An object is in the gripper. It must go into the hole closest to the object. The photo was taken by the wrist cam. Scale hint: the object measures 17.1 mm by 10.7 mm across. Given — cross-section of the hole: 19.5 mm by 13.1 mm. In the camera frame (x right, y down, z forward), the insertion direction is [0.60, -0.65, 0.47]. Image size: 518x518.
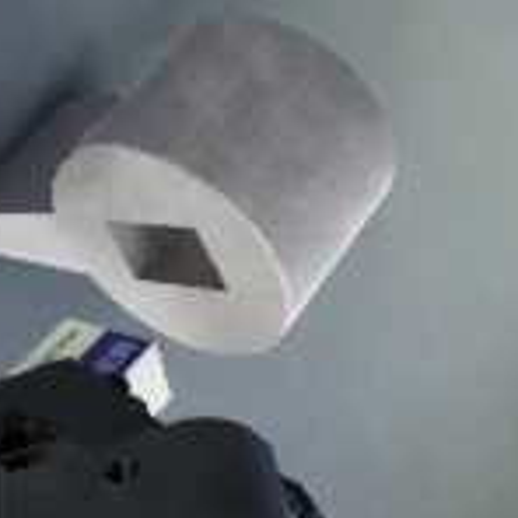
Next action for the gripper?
Tilt the object's back end 5 deg right and 6 deg away from the camera, pivoting on its leading end. Roll it 8 deg counterclockwise, as seen from its back end. Shift the object 4.2 mm left and 1.6 mm away from the camera. Then slide it straight in.
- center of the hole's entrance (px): [164, 255]
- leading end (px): [118, 356]
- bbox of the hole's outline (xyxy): [102, 220, 228, 291]
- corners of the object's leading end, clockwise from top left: [66, 316], [156, 340], [172, 397], [83, 370]
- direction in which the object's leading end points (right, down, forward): [0.63, -0.54, 0.55]
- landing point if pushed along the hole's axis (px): [189, 268]
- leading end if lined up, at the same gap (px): [93, 342]
